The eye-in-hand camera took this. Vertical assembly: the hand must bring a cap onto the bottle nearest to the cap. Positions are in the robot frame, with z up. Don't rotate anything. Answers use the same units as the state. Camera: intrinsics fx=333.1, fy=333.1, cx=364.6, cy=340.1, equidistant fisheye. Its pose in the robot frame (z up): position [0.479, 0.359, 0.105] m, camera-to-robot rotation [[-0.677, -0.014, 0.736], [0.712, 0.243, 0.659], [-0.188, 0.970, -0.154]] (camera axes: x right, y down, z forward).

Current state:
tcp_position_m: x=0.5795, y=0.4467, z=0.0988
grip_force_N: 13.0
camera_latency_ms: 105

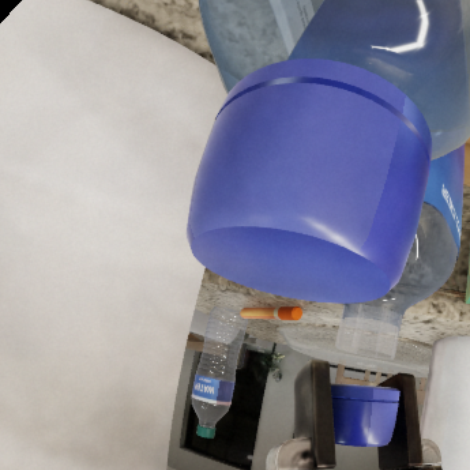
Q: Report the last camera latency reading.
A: 105 ms
